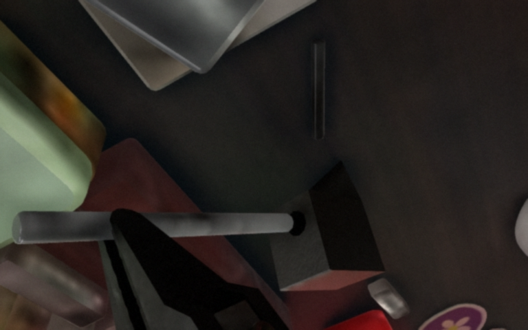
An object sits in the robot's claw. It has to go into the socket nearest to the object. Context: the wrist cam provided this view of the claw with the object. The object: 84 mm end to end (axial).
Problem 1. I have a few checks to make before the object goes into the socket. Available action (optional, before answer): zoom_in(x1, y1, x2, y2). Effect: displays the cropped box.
zoom_in(210, 160, 350, 300)
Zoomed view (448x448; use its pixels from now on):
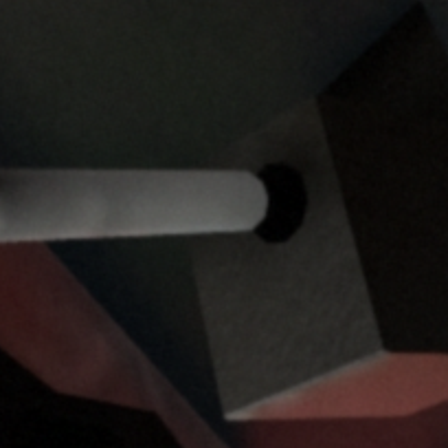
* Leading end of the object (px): (247, 200)
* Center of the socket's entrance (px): (276, 202)
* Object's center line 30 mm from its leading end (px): (44, 204)
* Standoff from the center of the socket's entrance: 2.0 mm
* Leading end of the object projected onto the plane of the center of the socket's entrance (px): (260, 202)
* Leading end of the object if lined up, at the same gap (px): (263, 200)
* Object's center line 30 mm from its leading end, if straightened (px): (25, 170)

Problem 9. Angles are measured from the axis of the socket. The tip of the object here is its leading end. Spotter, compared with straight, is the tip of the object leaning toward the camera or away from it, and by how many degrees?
Away from the camera, 6°

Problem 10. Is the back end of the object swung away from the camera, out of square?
No

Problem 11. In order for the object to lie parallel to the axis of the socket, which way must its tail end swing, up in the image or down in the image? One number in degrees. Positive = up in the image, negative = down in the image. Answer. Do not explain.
5

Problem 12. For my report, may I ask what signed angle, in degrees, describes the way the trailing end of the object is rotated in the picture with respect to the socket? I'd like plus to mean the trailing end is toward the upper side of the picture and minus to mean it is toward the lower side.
-5°

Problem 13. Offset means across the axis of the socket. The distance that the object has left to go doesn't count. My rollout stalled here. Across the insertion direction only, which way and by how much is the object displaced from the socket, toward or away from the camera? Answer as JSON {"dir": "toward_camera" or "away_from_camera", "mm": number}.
{"dir": "away_from_camera", "mm": 2.4}

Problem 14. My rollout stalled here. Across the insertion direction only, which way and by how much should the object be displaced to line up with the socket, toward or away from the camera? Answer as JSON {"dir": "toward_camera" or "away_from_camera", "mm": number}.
{"dir": "toward_camera", "mm": 2.4}
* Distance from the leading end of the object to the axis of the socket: 2.4 mm
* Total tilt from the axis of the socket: 8°
